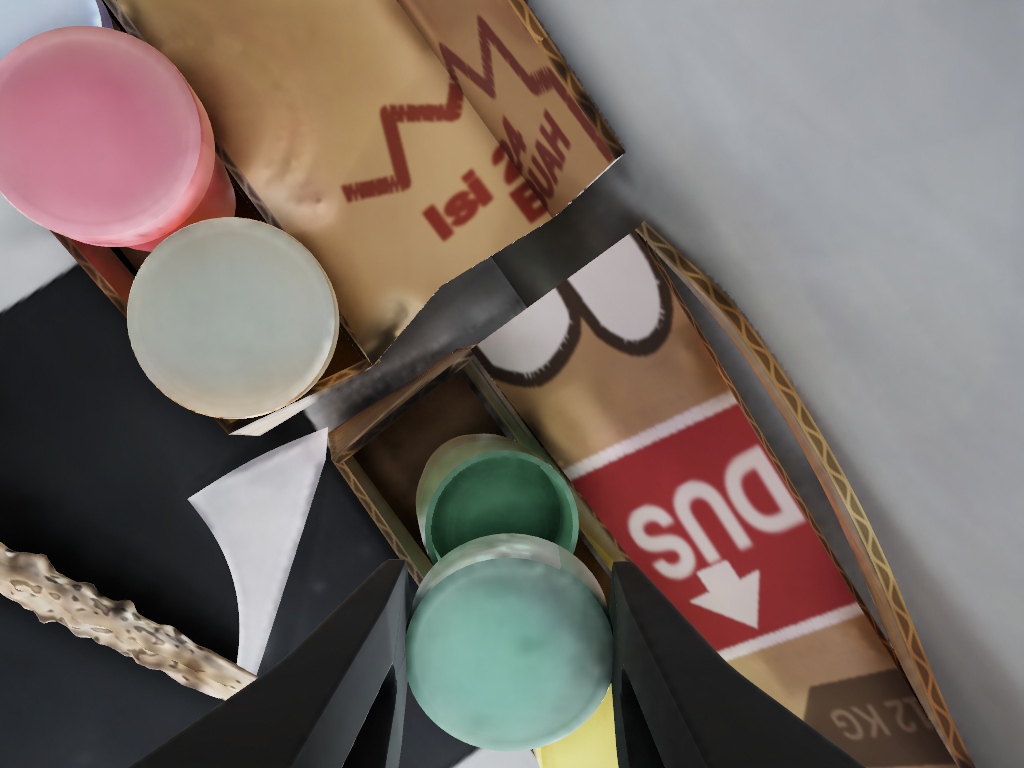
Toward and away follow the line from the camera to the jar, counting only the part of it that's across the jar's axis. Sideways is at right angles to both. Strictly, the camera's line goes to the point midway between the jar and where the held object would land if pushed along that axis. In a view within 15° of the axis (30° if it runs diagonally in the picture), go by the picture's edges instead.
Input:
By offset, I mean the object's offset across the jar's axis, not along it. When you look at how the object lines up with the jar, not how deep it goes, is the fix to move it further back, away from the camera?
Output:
No
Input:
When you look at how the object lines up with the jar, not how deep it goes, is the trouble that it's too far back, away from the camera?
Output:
Yes
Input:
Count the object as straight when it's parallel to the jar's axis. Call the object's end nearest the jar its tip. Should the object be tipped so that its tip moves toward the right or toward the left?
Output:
Its tip should move toward the left.
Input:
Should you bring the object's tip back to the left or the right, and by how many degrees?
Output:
The left, 13°
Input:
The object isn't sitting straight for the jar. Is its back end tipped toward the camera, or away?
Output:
Away
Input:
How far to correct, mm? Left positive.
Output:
-6.9 mm
